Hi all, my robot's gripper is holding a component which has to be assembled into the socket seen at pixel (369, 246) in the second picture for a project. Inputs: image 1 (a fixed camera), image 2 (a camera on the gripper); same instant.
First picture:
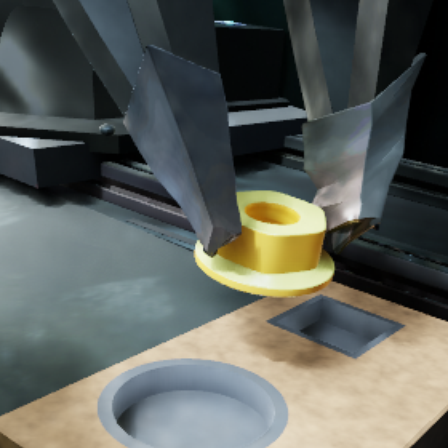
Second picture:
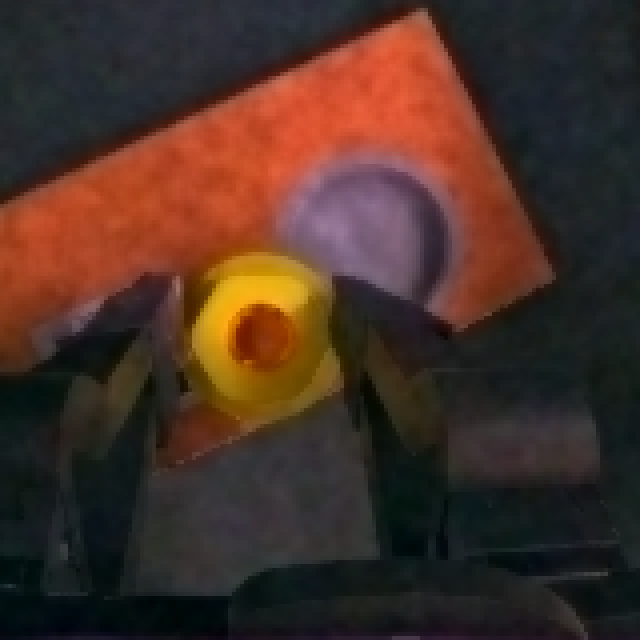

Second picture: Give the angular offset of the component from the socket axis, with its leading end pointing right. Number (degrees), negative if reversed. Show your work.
Leading end at [260, 337]
10 mm back along its center line: [260, 337]
If it were straight, that would be at [260, 342]
The difference has a component of 0.2 px left
At about 5.13 px/mm, that's 0.2 / 5.13 = 0.0 mm
Its tail end leans asin(0.0 / 10) = 0° that way
=> 0

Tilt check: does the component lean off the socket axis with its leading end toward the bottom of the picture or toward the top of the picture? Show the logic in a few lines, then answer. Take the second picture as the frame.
Leading end at [260, 337]
10 mm back along its center line: [260, 337]
If it were straight, that would be at [260, 342]
The difference has a component of 4.9 px toward the top of the picture
At about 5.04 px/mm, that's 4.9 / 5.04 = 1.0 mm
Its tail end leans asin(1.0 / 10) = 6° that way, so its leading end points toward the bottom of the picture
=> down

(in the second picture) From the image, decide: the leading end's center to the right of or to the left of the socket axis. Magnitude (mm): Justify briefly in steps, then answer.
Leading end at [260, 337], socket at [369, 246]
Gap along the axis ≈ 24.9 mm
Pushed straight in, it lands at [260, 325]
Its miss has a component of 109.8 px left
Scale that way ≈ 4.33 px/mm
Offset = 109.8 / 4.33 = 25.4 mm
=> left, 25.4 mm

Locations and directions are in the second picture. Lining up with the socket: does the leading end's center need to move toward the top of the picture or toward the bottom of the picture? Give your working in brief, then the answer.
Leading end at [260, 337], socket at [369, 246]
Gap along the axis ≈ 24.9 mm
Pushed straight in, it lands at [260, 325]
Its miss has a component of 78.6 px toward the bottom of the picture
Scale that way ≈ 4.3 px/mm
Offset = 78.6 / 4.3 = 18.3 mm
=> up
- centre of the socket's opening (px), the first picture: [194, 404]
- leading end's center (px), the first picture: [264, 264]
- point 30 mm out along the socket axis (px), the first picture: [199, 281]
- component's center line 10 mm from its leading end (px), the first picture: [270, 223]
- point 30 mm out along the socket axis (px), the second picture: [386, 249]
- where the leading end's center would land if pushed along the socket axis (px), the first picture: [254, 354]
